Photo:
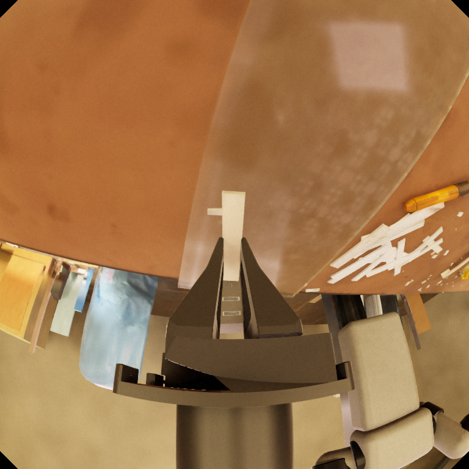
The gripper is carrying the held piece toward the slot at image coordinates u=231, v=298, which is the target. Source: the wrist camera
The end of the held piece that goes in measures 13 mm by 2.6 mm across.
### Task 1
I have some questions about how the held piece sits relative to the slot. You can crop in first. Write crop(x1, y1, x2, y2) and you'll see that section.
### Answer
crop(180, 230, 280, 330)
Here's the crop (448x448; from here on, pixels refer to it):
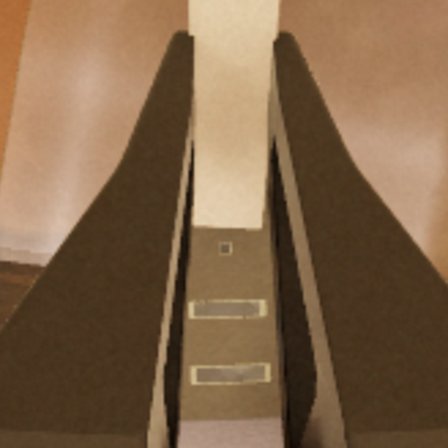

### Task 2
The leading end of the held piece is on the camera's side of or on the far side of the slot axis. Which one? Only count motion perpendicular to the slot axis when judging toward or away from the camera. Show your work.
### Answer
Leading end at (227, 222), slot at (227, 309)
Gap along the axis ≈ 26.1 mm
Pushed straight in, it lands at (227, 283)
Its miss has a component of 26.0 px away from the camera
Scale that way ≈ 4.35 px/mm
Offset = 26.0 / 4.35 = 6.0 mm
Answer: Far side

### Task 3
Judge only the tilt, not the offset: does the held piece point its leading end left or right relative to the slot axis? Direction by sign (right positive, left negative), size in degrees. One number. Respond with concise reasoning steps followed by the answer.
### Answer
Leading end at (227, 222)
50 mm back along its center line: (230, 31)
If it were straight, that would be at (227, 53)
The difference has a component of 2.7 px right
At about 6.81 px/mm, that's 2.7 / 6.81 = 0.4 mm
Its rear end leans asin(0.4 / 50) = 0° that way
Answer: 0

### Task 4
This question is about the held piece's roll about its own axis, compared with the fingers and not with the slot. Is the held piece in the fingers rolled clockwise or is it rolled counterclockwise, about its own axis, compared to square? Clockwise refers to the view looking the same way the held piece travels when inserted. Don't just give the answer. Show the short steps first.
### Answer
Across its leading end, its midline runs from (193, 220) to (262, 224)
Square in the fingers, that would run from (193, 222) to (262, 222)
So it's rolled about 4° clockwise
Answer: Clockwise

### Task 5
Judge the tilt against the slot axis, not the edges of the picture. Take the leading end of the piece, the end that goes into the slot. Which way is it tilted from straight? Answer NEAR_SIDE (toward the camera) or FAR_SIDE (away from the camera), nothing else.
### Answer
NEAR_SIDE

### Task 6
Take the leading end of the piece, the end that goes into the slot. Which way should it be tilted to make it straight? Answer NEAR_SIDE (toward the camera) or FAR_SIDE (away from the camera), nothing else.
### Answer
FAR_SIDE

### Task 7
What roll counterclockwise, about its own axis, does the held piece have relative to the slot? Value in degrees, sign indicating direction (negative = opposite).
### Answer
-6

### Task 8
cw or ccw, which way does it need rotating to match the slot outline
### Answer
ccw
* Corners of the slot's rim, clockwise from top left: (193, 303), (260, 300), (261, 315), (194, 317)
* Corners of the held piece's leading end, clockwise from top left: (193, 214), (262, 218), (262, 230), (192, 226)
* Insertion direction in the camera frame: [-0.01, 0.65, 0.76]
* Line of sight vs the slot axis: 24 degrees
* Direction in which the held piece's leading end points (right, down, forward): [-0.02, 0.72, 0.70]
